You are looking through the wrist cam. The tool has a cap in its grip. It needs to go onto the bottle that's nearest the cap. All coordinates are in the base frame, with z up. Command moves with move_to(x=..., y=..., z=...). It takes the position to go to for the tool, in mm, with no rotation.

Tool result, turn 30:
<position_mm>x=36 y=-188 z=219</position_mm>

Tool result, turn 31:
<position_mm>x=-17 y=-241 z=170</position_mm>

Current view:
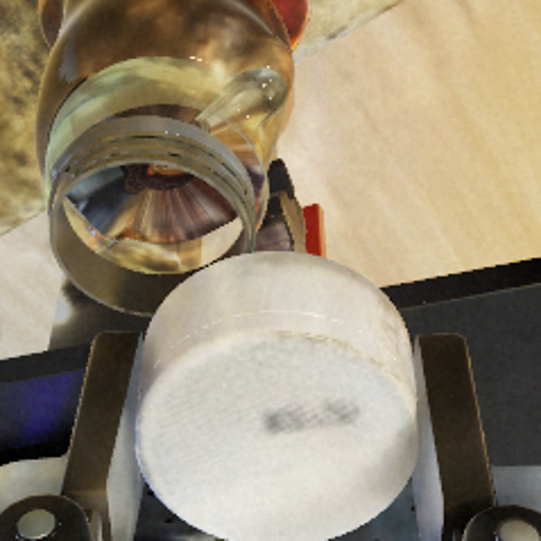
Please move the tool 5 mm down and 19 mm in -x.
move_to(x=-36, y=-241, z=165)
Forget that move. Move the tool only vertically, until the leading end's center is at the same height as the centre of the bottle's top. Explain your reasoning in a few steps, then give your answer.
Now at x=-17 y=-241 z=170
Move by x=0 y=0 z=-25
x: -17 + 0 = -17
y: -241 + 0 = -241
z: 170 - 25 = 145
Answer: move_to(x=-17, y=-241, z=145)
